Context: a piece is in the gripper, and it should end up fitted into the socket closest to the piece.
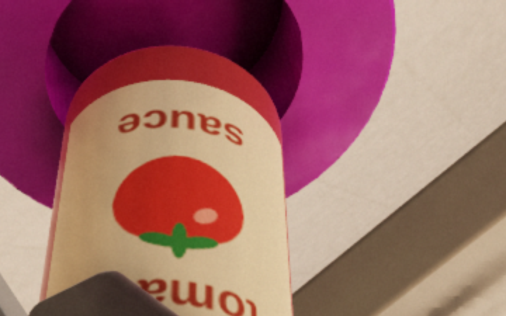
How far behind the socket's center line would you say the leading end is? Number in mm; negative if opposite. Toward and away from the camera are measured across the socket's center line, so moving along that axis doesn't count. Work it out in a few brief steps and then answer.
Leading end at x=174, y=131, socket at x=176, y=73
Gap along the axis ≈ 2.3 mm
Pushed straight in, it lands at x=172, y=121
Its miss has a component of 46.3 px away from the viewer
Scale that way ≈ 5.67 px/mm
Offset = 46.3 / 5.67 = 8.2 mm
Answer: 8.2
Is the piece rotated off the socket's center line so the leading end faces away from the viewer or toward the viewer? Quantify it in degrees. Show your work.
Leading end at x=174, y=131
30 mm back along its center line: x=167, y=284
If it were straight, that would be at x=199, y=282
The difference has a component of 2.3 px toward the viewer
At about 5.3 px/mm, that's 2.3 / 5.3 = 0.4 mm
Its tail end leans asin(0.4 / 30) = 1° that way, so its leading end points away from the viewer
Answer: Away, 1°
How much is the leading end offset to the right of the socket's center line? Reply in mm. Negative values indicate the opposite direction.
-1.7
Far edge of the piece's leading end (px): x=187, y=208
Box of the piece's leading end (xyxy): [67, 40, 280, 209]
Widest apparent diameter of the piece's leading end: 214 px
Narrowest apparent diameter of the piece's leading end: 168 px
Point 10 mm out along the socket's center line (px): x=184, y=118
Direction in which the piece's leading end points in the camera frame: [-0.01, -0.77, 0.63]
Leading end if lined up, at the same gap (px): x=177, y=83
